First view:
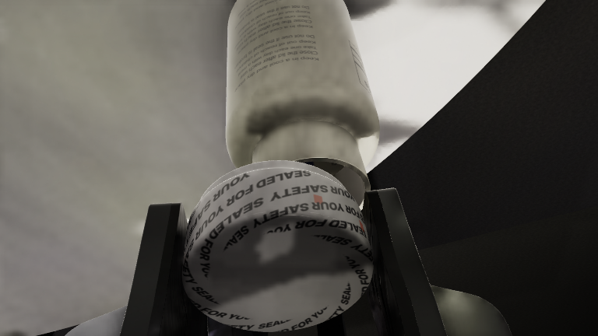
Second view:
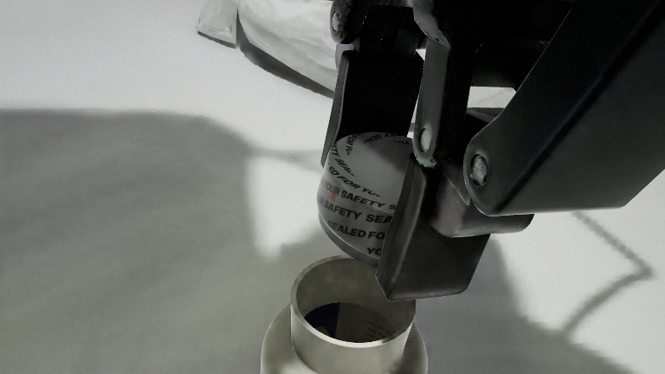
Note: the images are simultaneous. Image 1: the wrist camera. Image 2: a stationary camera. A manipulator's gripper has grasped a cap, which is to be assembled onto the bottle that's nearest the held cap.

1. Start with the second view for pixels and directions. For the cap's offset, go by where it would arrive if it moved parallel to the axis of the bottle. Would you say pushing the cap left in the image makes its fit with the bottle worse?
No
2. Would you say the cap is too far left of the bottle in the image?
No
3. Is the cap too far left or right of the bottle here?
right
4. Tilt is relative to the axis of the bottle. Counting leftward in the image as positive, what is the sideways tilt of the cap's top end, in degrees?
-8°
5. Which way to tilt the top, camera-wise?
Toward the camera.
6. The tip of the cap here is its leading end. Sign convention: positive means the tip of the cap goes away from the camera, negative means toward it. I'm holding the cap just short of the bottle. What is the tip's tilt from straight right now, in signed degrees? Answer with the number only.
-4
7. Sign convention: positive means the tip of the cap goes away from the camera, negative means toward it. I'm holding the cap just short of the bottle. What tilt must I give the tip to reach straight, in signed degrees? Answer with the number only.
4
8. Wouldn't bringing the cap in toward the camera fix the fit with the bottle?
Yes
